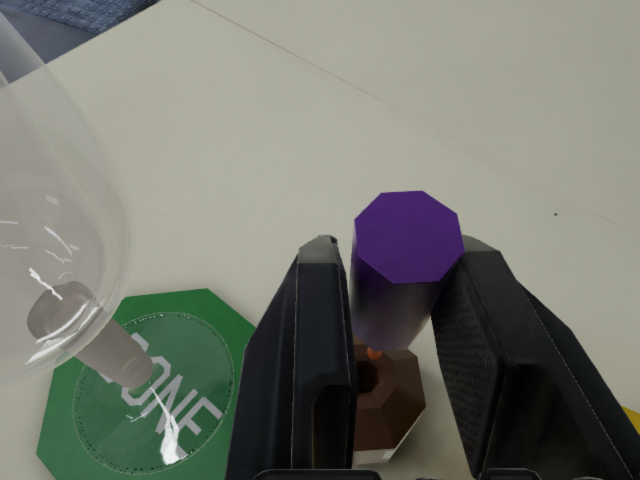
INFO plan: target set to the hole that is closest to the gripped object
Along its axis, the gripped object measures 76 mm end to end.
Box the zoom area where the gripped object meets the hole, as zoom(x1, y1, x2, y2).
zoom(310, 280, 450, 420)
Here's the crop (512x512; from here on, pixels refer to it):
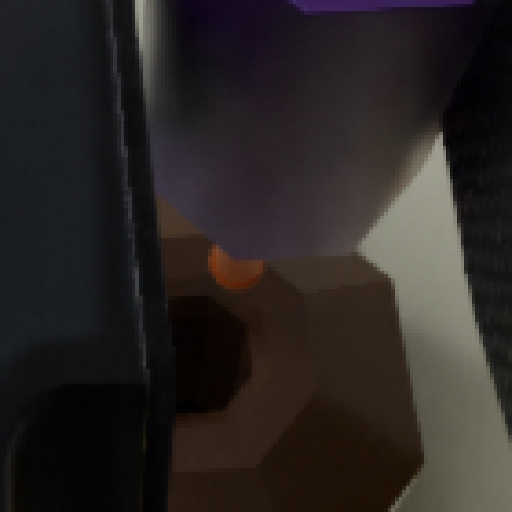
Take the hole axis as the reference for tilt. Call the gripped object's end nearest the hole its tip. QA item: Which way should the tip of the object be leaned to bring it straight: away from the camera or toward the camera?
The tip should be leaned 4° toward the camera.
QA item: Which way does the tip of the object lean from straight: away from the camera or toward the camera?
The tip leans 4° away from the camera.
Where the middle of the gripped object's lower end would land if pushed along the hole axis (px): [223, 331]
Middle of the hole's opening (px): [192, 349]
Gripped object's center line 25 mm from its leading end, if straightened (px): [254, 155]
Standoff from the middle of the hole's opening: 17.6 mm
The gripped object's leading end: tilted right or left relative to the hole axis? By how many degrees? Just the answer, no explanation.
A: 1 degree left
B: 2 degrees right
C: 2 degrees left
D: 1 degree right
C
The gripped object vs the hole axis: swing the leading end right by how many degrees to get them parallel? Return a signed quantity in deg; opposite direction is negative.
2
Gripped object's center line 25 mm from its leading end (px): [261, 177]
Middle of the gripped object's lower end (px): [234, 269]
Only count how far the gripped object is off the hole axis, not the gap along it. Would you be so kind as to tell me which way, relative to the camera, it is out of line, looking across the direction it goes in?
Away from the camera
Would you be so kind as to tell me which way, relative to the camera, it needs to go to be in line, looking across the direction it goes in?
Toward the camera
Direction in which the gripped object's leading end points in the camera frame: [0.02, 0.48, 0.88]
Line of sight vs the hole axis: 17 degrees
